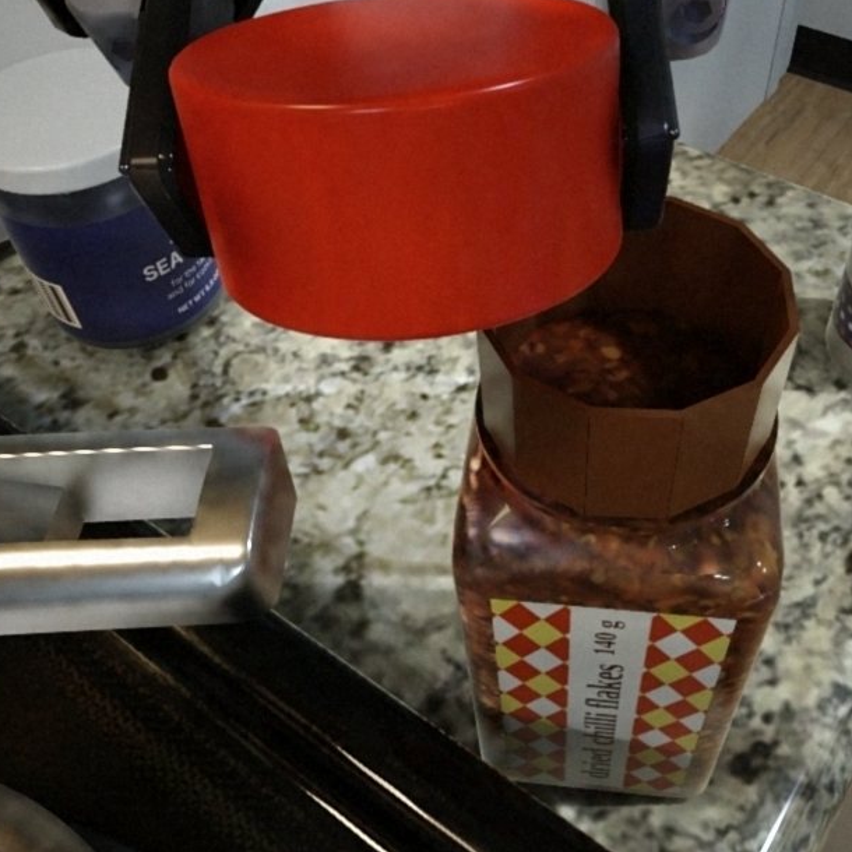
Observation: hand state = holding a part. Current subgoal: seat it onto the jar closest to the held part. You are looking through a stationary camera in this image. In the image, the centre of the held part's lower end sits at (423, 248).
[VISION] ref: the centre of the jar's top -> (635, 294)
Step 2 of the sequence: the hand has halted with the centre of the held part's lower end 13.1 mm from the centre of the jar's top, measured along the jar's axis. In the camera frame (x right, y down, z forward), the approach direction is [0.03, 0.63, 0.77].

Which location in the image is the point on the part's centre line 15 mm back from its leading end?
(408, 143)
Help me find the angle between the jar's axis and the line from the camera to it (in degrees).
46.4
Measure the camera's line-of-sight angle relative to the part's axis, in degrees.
65.5
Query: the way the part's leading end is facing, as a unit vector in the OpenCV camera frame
[0.07, 0.82, 0.57]
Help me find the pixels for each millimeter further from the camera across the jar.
4.6
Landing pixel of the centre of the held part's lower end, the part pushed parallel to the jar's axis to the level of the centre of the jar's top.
(432, 314)
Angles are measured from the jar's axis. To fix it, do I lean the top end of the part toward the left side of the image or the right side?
Right side
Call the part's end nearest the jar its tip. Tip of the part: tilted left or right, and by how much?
Right by 2.4°
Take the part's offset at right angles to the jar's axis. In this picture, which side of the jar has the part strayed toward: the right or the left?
It has strayed toward the left.
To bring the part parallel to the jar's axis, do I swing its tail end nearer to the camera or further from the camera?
Nearer
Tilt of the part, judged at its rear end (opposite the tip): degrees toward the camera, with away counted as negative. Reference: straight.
-15.9°
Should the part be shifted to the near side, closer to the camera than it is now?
No
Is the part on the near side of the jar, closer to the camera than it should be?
Yes
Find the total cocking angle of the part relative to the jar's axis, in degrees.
16.1
